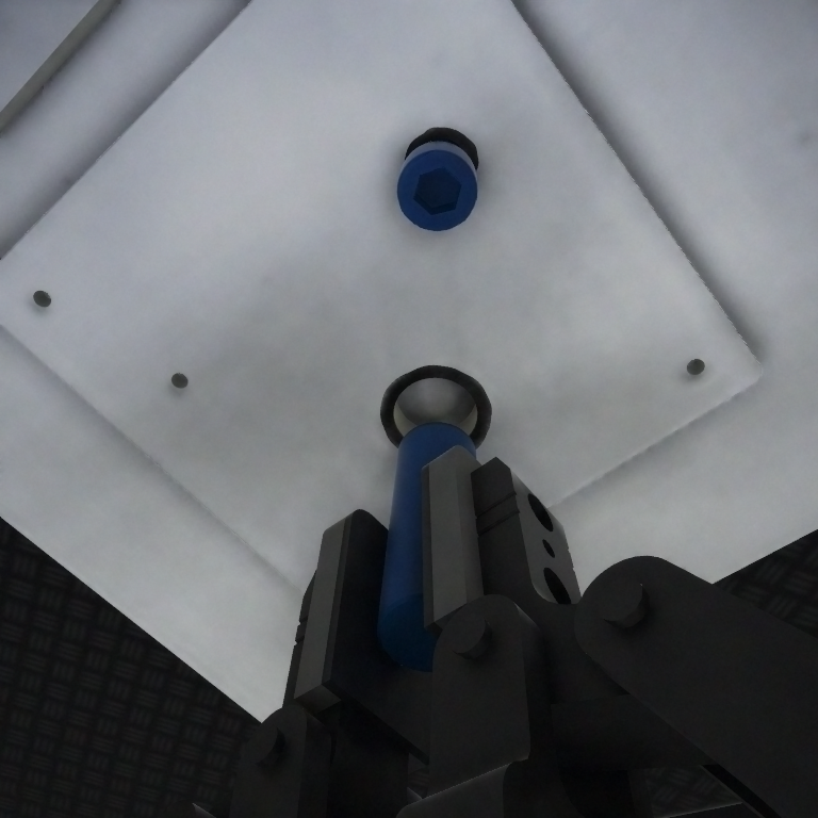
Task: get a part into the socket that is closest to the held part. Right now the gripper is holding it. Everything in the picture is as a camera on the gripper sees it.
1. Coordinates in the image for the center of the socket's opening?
x=435, y=415
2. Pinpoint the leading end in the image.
x=437, y=454
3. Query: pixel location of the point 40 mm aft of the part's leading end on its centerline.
x=432, y=593
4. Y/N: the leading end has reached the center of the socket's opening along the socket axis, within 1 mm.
No
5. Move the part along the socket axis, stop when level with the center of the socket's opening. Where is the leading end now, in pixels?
x=437, y=436
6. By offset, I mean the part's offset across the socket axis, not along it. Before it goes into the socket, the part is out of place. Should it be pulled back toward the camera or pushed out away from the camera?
Pulled back
